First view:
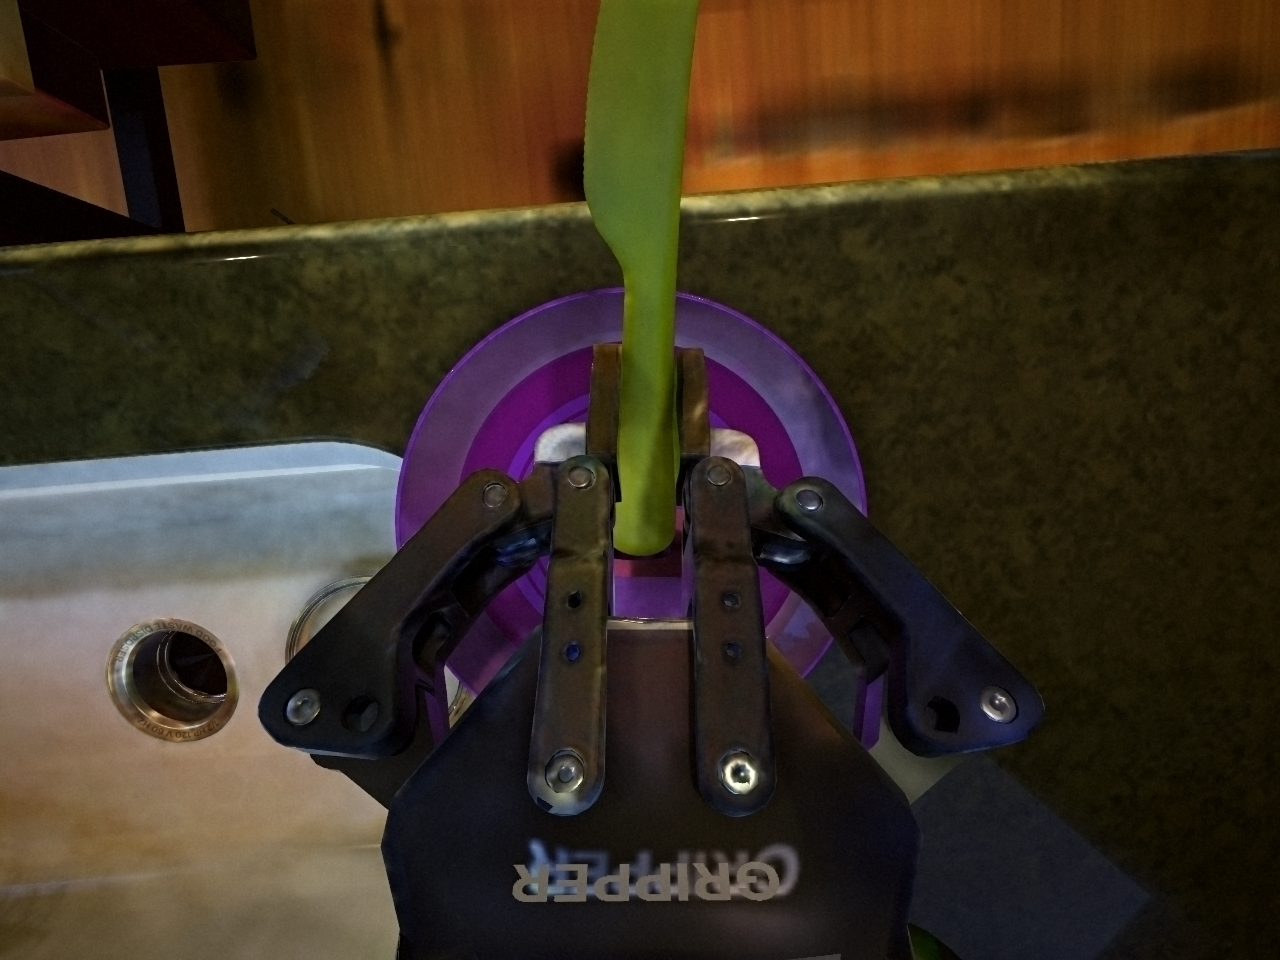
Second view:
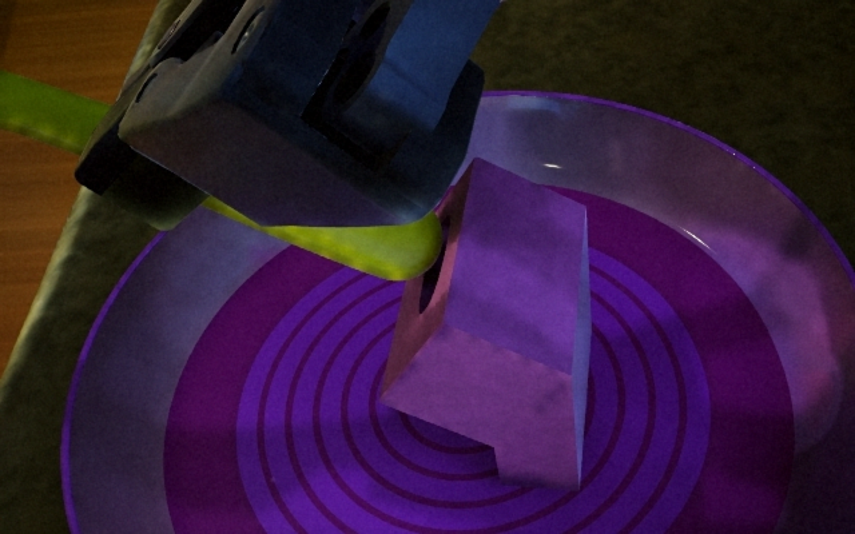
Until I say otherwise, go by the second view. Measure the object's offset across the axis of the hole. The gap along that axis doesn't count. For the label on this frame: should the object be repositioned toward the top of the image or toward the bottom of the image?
Bottom
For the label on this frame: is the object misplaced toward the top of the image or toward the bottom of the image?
Top
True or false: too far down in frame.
False
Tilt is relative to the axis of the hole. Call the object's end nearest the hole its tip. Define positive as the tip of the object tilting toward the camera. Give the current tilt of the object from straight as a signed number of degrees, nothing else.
5.8
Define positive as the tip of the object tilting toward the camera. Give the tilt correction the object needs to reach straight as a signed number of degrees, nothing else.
-5.8
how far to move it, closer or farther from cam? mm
farther, 0.8 mm
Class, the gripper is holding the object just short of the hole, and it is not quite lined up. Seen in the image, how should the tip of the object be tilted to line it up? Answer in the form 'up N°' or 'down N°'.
down 4.0°
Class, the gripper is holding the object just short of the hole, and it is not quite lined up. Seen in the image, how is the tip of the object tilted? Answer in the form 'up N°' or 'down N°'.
up 4.0°
